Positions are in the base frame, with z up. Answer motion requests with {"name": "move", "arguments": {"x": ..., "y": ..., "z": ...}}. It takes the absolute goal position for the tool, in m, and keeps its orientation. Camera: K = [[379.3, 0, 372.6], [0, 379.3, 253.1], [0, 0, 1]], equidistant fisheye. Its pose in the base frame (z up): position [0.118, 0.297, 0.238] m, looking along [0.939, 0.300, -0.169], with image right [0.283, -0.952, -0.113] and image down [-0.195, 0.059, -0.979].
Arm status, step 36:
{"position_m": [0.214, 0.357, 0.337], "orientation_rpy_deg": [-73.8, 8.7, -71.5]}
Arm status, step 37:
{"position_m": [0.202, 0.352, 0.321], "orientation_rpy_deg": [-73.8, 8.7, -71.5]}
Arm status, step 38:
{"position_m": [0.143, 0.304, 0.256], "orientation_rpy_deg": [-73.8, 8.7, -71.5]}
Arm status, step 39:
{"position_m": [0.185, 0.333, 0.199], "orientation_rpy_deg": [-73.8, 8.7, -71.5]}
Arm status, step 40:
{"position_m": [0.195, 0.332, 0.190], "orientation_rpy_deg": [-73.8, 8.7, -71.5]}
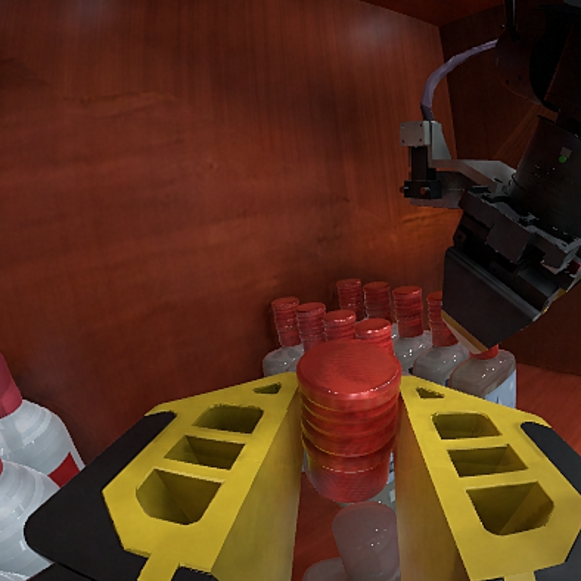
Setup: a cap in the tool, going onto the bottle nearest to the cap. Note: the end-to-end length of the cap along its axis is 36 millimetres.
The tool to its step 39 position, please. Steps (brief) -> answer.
Now at [0.195, 0.332, 0.190]
Move by [-0.010, 0.001, 0.009]
x: 0.195 - 0.010 = 0.185
y: 0.332 + 0.001 = 0.333
z: 0.190 + 0.009 = 0.199
So: {"name": "move", "arguments": {"x": 0.185, "y": 0.333, "z": 0.199}}
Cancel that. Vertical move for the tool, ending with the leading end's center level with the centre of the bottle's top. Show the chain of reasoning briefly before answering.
Now at [0.195, 0.332, 0.190]
Move by [0.000, 0.000, -0.017]
x: 0.195 + 0.000 = 0.195
y: 0.332 + 0.000 = 0.332
z: 0.190 - 0.017 = 0.173
So: {"name": "move", "arguments": {"x": 0.195, "y": 0.332, "z": 0.173}}
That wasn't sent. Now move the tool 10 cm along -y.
{"name": "move", "arguments": {"x": 0.195, "y": 0.232, "z": 0.190}}
